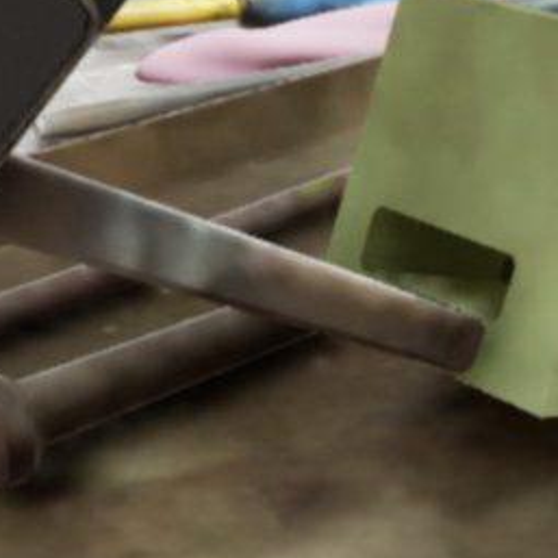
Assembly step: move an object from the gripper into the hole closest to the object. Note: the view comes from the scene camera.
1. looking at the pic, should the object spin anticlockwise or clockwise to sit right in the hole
clockwise

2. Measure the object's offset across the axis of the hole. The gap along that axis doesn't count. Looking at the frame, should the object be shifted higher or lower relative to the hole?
Higher

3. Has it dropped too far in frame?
Yes

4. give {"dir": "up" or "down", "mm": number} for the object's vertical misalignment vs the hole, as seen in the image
{"dir": "down", "mm": 8.5}

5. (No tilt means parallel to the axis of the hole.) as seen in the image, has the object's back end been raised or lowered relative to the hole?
it's been raised.

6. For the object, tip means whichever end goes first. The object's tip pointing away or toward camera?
toward

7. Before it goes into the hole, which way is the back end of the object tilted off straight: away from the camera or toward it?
The back end is tilted 8° away from the camera.

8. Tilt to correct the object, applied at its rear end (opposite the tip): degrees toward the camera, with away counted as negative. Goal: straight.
8°
